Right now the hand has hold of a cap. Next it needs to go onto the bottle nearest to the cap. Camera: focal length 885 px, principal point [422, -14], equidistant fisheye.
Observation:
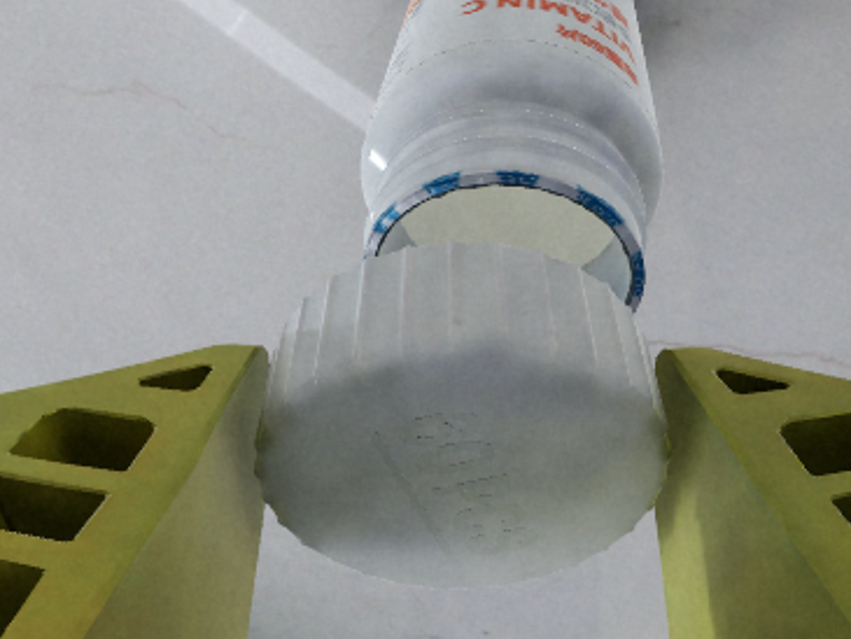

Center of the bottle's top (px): [503, 286]
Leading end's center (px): [461, 385]
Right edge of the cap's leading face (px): [646, 385]
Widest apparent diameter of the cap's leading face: 375 px
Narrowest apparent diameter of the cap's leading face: 256 px
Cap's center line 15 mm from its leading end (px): [463, 490]
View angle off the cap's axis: 46 degrees
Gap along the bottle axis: 16 mm
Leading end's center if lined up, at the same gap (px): [494, 384]
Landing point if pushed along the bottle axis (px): [473, 288]
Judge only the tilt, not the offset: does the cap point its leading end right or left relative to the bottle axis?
Left
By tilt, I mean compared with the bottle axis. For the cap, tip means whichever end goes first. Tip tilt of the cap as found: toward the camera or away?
As found, the tip is tilted 5° away from the camera.
